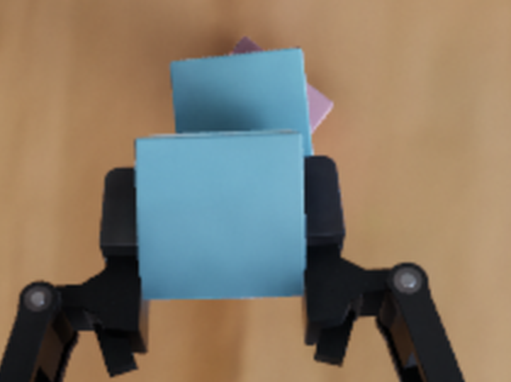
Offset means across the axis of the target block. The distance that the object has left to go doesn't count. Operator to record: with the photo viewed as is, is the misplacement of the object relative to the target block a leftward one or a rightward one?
Leftward
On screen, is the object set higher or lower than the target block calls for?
lower
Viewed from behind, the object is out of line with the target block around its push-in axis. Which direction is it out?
Clockwise
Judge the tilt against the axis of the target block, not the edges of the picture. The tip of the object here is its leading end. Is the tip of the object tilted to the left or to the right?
The tip is tilted to the left.
